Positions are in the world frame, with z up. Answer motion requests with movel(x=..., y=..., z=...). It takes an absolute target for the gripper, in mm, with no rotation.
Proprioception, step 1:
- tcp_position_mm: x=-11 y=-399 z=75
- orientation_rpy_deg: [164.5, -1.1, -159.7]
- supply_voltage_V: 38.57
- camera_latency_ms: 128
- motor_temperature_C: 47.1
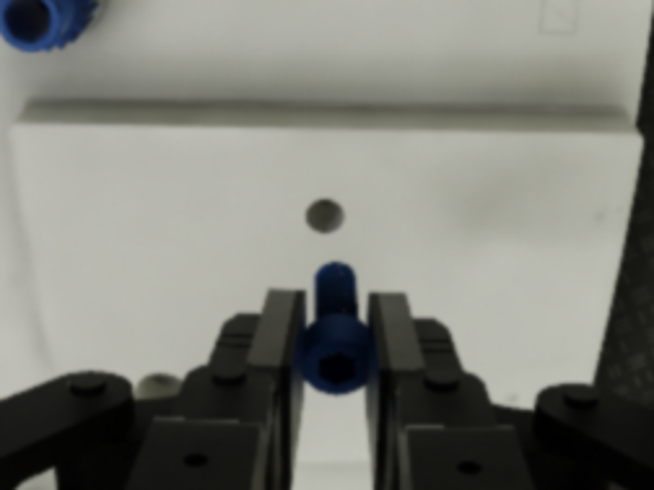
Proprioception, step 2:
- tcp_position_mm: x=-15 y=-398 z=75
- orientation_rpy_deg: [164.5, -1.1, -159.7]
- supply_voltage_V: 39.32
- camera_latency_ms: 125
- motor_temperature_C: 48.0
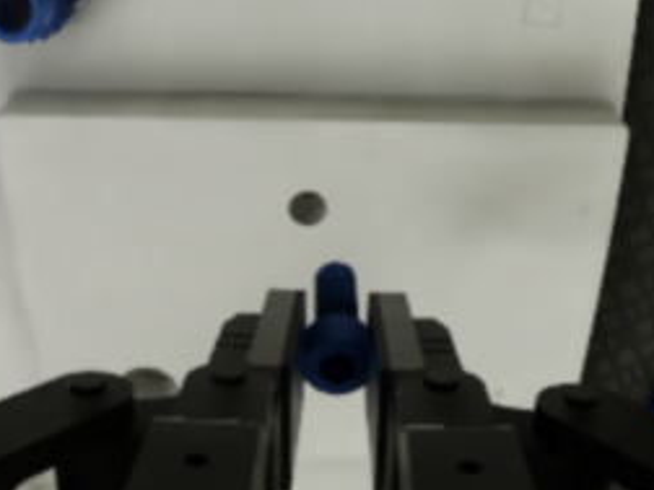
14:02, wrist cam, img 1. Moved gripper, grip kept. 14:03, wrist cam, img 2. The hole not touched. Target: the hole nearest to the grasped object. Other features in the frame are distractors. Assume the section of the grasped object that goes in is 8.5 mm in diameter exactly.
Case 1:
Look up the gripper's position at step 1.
x=-11 y=-399 z=75

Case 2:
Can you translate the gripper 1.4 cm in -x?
movel(x=-29, y=-398, z=75)
